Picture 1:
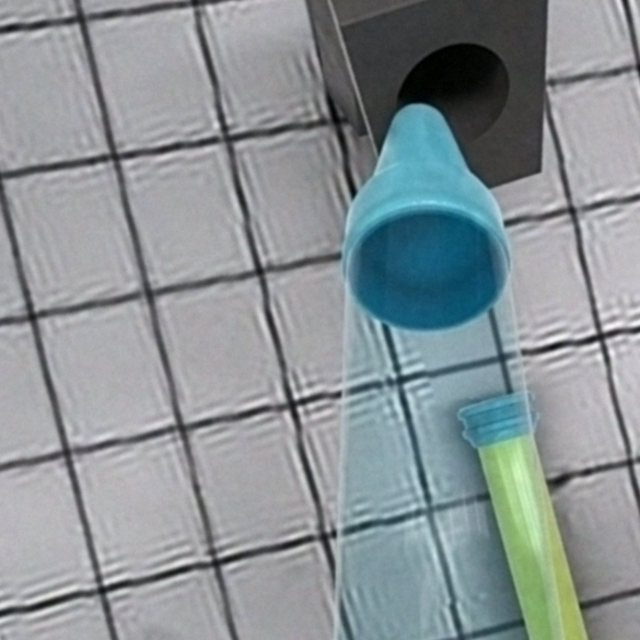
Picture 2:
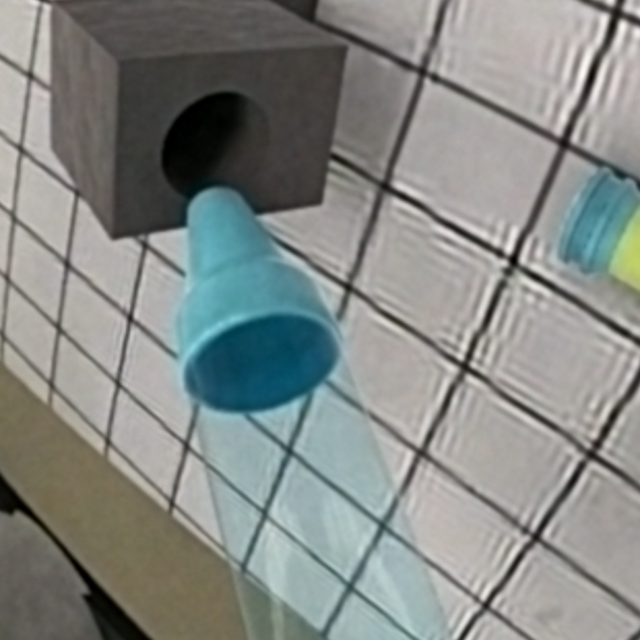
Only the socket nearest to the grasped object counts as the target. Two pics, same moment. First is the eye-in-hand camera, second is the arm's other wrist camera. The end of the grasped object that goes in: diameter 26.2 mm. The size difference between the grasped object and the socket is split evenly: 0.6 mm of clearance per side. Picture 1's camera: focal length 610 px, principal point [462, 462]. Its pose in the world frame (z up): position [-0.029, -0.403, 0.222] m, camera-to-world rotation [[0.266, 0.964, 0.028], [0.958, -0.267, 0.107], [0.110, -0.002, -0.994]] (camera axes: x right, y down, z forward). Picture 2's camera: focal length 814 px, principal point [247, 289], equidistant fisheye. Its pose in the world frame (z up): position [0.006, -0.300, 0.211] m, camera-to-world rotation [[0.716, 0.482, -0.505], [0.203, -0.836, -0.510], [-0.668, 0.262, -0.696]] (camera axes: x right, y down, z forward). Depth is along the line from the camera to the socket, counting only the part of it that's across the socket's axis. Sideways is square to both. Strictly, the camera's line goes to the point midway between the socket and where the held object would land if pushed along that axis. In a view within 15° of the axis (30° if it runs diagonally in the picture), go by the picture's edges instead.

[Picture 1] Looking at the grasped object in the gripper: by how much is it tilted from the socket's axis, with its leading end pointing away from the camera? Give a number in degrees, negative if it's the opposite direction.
14
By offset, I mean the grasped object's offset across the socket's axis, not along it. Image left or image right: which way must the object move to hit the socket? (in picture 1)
Image right
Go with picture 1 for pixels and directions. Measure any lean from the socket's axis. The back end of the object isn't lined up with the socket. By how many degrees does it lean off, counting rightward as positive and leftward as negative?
-9°
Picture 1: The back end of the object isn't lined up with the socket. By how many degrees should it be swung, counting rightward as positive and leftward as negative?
+9°
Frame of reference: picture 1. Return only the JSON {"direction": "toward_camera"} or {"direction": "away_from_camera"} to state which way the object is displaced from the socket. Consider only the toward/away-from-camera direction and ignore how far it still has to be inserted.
{"direction": "toward_camera"}
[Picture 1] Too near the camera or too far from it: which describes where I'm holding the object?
Too near the camera.
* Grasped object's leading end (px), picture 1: [419, 129]
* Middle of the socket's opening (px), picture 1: [453, 101]
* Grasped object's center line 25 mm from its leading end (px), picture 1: [423, 203]
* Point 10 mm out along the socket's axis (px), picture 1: [465, 133]
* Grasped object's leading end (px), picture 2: [215, 206]
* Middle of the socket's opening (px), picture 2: [216, 147]
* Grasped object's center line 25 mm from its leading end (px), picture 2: [239, 287]
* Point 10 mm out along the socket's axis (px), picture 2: [236, 166]
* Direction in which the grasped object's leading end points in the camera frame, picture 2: [-0.23, -0.72, 0.66]
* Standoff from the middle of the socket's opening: 8.6 mm
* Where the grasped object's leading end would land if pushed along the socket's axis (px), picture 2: [199, 189]
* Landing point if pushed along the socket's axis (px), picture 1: [409, 101]
